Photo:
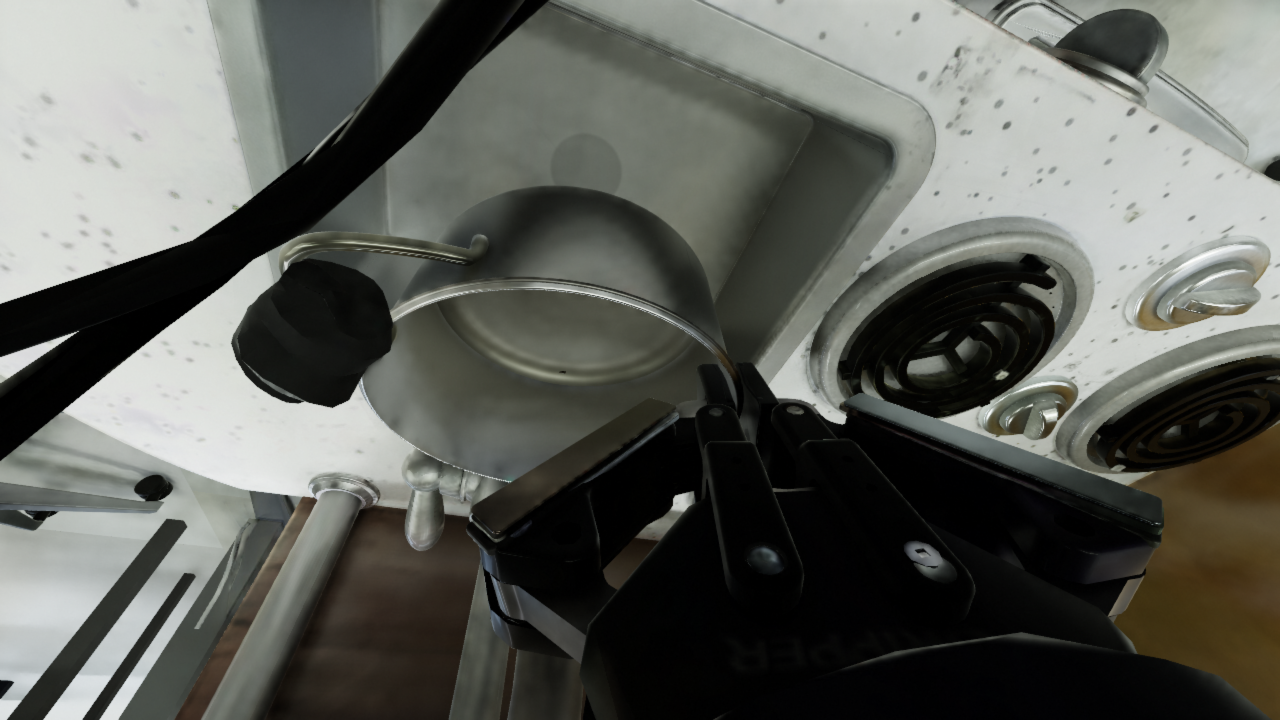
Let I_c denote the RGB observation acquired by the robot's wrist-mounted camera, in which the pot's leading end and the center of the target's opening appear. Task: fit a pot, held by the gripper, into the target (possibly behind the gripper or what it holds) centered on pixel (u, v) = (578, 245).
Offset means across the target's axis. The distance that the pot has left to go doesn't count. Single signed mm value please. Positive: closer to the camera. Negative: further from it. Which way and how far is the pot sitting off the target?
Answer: -18

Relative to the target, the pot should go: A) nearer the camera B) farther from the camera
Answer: A

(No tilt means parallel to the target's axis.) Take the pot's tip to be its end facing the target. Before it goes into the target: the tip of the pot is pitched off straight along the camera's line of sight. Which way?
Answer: Toward the lens
